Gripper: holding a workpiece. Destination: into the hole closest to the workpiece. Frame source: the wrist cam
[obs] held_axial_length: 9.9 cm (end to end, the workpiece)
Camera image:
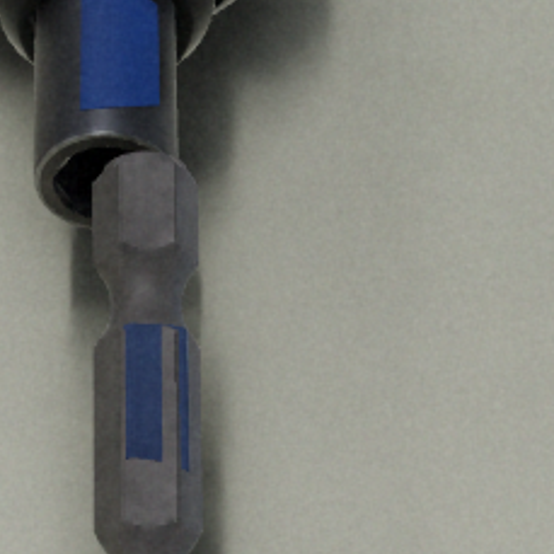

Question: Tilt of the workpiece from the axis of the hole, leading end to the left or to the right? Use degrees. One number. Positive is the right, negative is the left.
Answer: 0.0
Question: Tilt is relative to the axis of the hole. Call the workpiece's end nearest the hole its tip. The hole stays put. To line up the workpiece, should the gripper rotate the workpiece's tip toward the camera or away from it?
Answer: Rotate the tip 12.4° away from the camera.
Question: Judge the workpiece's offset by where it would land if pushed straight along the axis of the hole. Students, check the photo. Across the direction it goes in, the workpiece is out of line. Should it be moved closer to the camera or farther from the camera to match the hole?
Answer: Farther
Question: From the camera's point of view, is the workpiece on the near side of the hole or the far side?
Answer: The near side.
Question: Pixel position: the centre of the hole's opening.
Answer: [106, 184]
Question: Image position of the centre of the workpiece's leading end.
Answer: [145, 170]
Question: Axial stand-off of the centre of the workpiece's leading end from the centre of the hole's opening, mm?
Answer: 3.2 mm
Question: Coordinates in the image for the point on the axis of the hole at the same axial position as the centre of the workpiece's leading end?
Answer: [106, 220]
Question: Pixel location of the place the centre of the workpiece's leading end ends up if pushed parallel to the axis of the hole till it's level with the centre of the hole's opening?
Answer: [144, 133]
